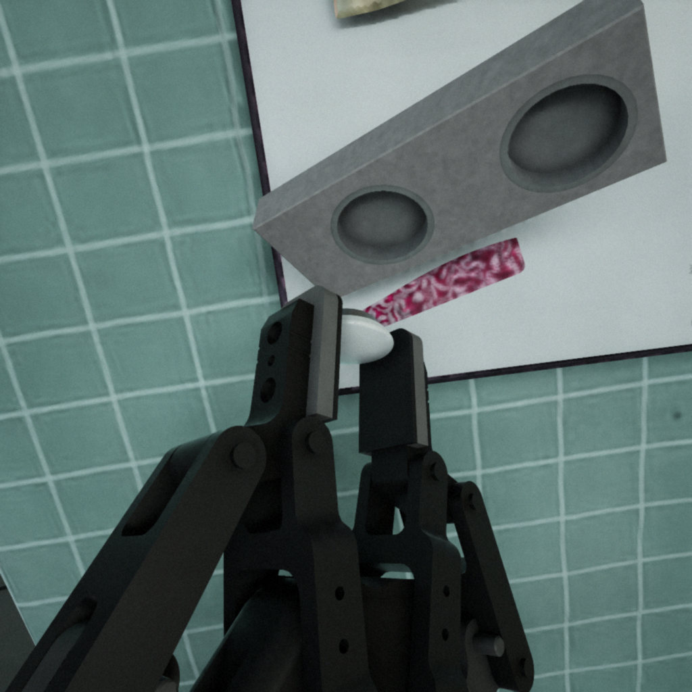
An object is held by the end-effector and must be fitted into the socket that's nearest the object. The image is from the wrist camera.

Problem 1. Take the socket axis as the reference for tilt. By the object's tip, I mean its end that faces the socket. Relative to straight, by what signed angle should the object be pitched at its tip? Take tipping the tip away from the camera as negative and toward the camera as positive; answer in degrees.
-8°

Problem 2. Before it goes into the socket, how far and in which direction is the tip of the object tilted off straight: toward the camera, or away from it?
8° toward the camera

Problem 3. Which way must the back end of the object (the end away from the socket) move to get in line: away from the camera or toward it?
Toward it

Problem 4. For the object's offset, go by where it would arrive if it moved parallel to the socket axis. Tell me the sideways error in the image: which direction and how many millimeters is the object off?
Left, 10 mm

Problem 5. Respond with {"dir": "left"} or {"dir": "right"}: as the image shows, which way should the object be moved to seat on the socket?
{"dir": "right"}

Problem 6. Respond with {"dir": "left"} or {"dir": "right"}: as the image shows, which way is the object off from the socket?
{"dir": "left"}

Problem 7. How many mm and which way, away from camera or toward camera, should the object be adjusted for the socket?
10 mm toward the camera.

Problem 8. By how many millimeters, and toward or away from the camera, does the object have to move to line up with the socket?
10 mm toward the camera.

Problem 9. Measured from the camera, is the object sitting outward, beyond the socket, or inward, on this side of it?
Outward
